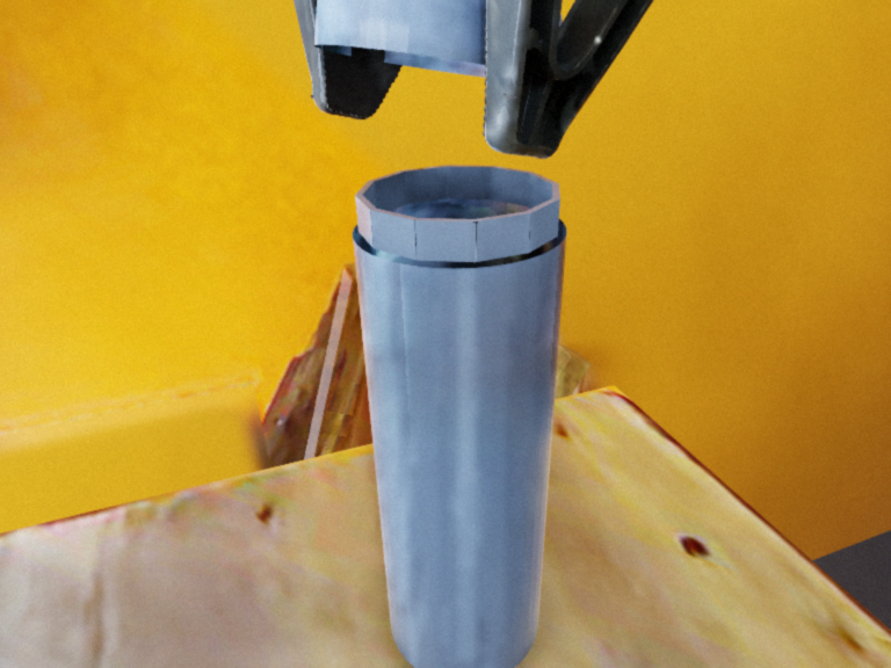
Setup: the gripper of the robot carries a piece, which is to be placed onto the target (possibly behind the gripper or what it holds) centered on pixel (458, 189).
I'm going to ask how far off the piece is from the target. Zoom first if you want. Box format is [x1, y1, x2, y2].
[230, 0, 690, 460]
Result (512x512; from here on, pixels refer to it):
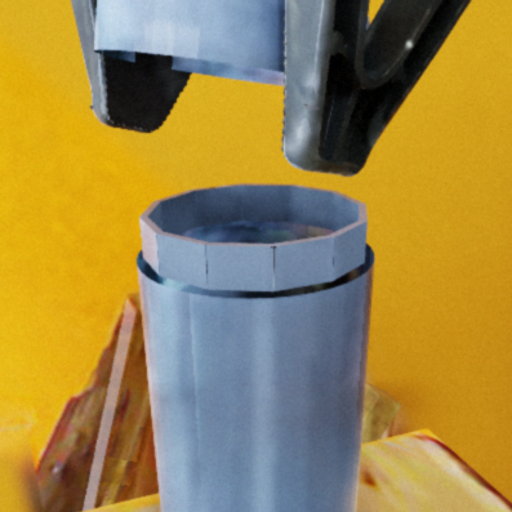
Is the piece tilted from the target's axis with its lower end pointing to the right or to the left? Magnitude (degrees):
9 deg left
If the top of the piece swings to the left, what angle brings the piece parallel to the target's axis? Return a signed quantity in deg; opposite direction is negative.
9
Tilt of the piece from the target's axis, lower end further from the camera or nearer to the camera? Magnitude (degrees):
9 deg nearer
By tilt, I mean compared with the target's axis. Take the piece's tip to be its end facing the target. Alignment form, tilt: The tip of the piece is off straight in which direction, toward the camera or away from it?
The tip is off straight by 9° toward the camera.
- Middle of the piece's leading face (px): (230, 73)
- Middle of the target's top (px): (254, 210)
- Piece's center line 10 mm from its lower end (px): (239, 7)
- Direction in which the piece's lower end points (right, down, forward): [-0.14, 0.93, 0.34]
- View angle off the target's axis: 74 deg
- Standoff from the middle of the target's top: 23.8 mm
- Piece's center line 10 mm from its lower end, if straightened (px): (229, 6)
